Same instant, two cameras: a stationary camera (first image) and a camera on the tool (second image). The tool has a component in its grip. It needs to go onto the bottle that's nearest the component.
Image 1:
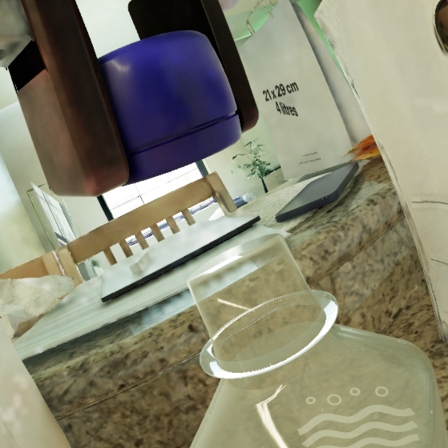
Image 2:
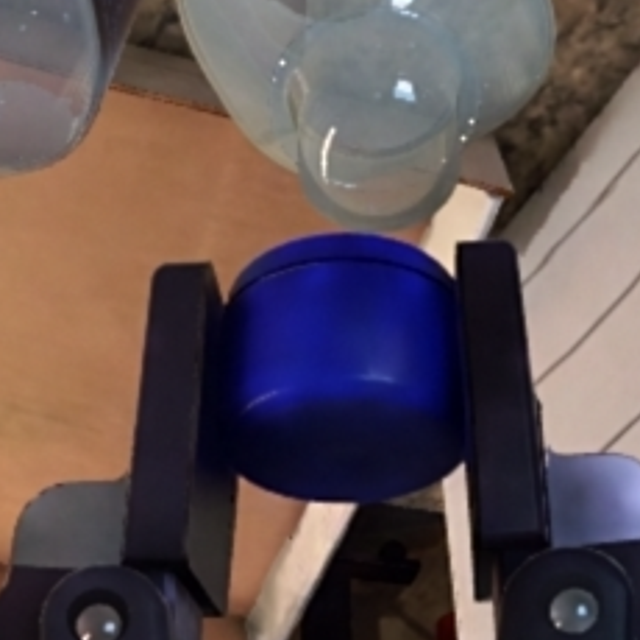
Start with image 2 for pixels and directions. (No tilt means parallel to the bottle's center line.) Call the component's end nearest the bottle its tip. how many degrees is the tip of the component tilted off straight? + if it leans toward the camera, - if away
+13°
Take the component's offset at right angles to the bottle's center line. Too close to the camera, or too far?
Too far.
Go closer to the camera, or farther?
Closer.
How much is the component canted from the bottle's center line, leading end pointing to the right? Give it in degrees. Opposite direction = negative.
1
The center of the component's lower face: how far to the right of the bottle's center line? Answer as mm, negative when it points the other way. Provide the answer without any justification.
-5
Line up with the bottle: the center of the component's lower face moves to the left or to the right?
right
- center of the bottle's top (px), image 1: (233, 258)
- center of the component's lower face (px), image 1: (173, 161)
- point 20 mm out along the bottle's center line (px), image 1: (191, 174)
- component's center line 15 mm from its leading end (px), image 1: (146, 89)
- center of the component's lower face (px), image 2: (344, 302)
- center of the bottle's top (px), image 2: (379, 169)
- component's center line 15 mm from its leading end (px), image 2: (344, 405)
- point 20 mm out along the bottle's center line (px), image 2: (386, 257)
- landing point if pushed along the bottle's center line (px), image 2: (342, 194)
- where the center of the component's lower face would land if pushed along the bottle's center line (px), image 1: (227, 268)
